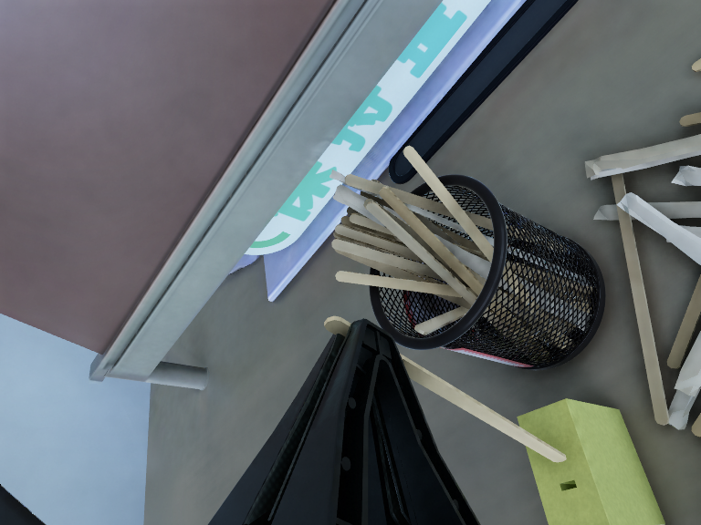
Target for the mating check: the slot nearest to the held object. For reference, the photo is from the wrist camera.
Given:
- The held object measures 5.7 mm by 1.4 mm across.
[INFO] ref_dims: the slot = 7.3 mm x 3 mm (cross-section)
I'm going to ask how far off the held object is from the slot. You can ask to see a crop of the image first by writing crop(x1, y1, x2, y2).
crop(490, 410, 600, 520)
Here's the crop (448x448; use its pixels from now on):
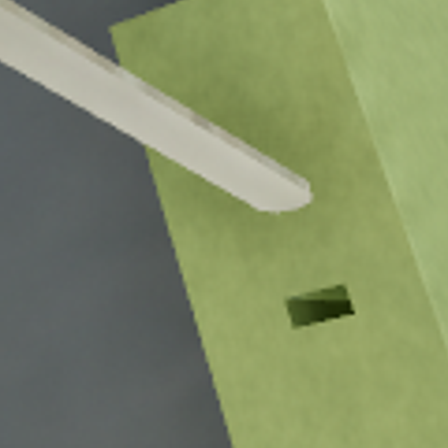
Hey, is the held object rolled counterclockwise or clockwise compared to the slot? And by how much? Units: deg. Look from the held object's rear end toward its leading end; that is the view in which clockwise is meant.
4° counterclockwise
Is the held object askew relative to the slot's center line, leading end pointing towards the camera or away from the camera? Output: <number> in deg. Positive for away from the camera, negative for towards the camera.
5
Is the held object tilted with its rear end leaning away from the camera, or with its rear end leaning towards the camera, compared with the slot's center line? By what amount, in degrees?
5° towards
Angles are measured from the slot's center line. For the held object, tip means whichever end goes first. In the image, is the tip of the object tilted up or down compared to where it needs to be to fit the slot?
down
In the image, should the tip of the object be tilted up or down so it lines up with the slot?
up
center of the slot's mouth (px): (318, 306)
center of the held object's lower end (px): (294, 202)
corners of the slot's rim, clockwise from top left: (283, 298), (344, 283), (354, 313), (293, 328)
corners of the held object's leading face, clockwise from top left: (271, 202), (314, 188), (318, 201), (275, 215)
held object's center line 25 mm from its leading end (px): (175, 131)
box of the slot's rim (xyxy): [283, 283, 354, 328]
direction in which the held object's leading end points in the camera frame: [0.69, 0.49, 0.53]
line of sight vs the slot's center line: 30°
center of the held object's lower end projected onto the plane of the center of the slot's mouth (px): (321, 204)
